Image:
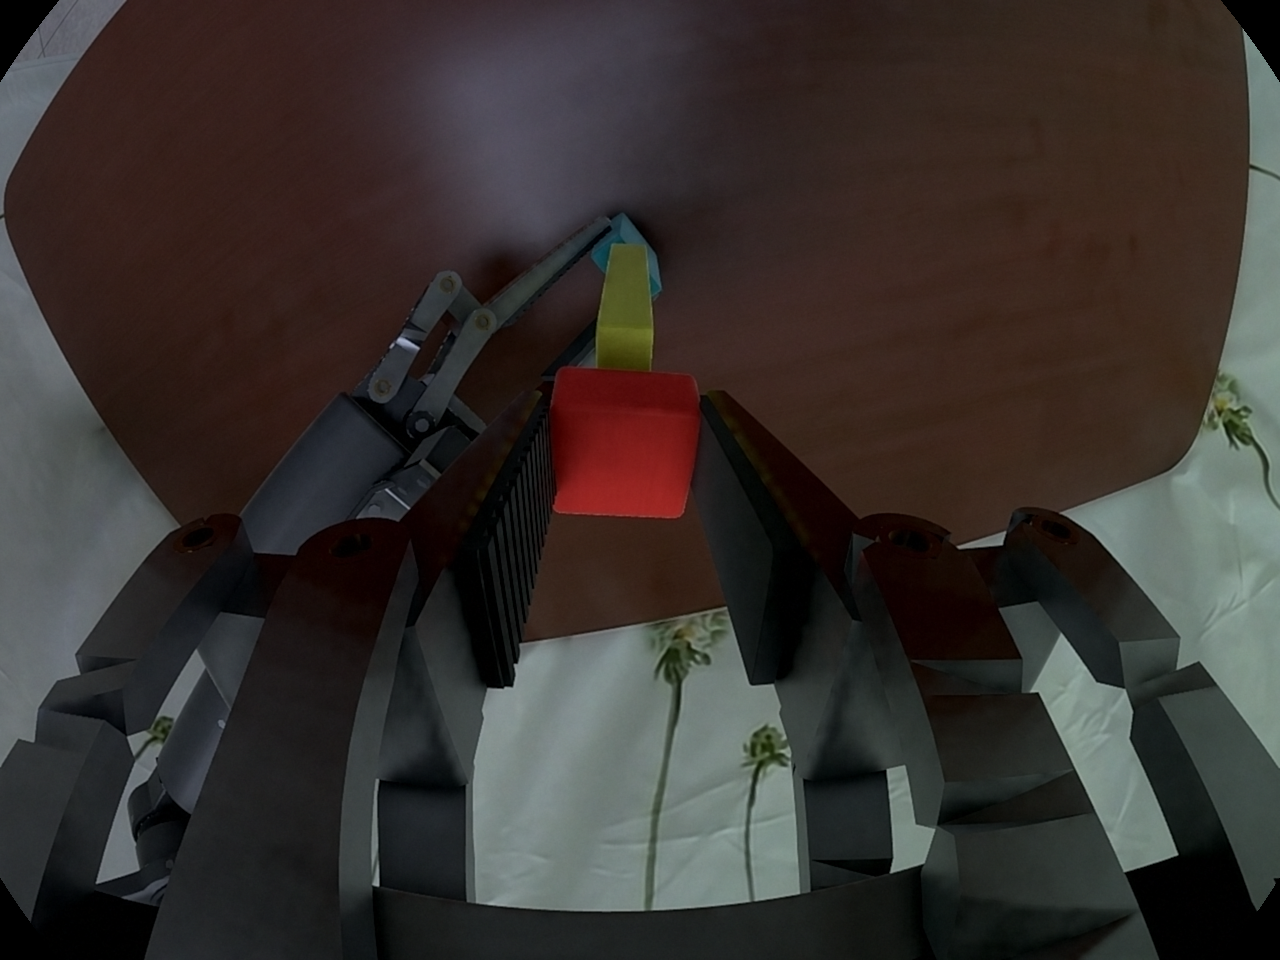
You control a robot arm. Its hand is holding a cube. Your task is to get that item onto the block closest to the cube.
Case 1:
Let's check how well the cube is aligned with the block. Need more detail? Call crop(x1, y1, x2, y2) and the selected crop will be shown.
crop(520, 280, 740, 500)
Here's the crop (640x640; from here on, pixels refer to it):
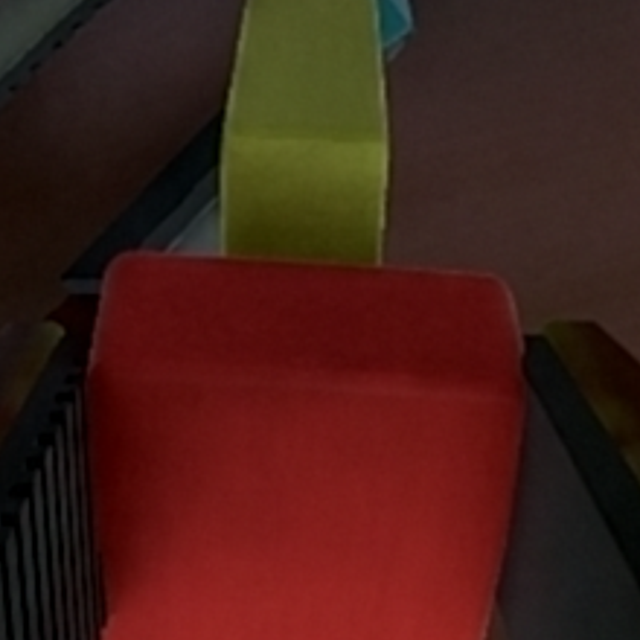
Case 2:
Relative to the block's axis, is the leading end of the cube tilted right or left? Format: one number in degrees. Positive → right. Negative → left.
-1
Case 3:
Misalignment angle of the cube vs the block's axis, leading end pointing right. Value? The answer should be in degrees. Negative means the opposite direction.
-1
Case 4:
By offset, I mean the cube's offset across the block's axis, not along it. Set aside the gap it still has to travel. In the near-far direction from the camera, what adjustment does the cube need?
Move it nearer the camera.
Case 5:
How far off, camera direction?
4 mm too far from the camera.
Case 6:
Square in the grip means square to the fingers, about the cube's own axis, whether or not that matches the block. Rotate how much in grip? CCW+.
+4°
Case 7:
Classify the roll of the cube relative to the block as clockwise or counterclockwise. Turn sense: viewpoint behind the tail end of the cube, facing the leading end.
clockwise
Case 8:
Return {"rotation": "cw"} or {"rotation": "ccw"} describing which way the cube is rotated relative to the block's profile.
{"rotation": "cw"}
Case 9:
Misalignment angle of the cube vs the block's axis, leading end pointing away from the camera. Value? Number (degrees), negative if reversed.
-5
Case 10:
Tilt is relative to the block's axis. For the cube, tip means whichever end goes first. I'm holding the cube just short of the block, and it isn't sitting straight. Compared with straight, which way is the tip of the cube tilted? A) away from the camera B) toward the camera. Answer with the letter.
B
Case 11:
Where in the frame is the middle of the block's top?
[299, 293]
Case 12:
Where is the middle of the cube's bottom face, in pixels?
[296, 418]
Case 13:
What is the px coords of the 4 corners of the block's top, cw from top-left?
[220, 135], [391, 141], [369, 437], [217, 432]
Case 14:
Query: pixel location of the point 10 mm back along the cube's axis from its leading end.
[297, 501]
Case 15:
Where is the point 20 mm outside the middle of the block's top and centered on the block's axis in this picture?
[296, 422]
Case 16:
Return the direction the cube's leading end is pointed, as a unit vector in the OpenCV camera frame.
[-0.03, -0.69, 0.73]
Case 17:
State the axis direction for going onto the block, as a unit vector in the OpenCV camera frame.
[-0.02, -0.62, 0.78]
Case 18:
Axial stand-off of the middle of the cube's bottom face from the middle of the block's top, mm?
13 mm
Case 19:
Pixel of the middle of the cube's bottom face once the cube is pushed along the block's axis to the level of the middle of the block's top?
[298, 339]
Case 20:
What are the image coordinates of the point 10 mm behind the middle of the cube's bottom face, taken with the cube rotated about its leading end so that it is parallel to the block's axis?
[295, 492]
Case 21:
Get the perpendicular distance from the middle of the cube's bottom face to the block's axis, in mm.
4
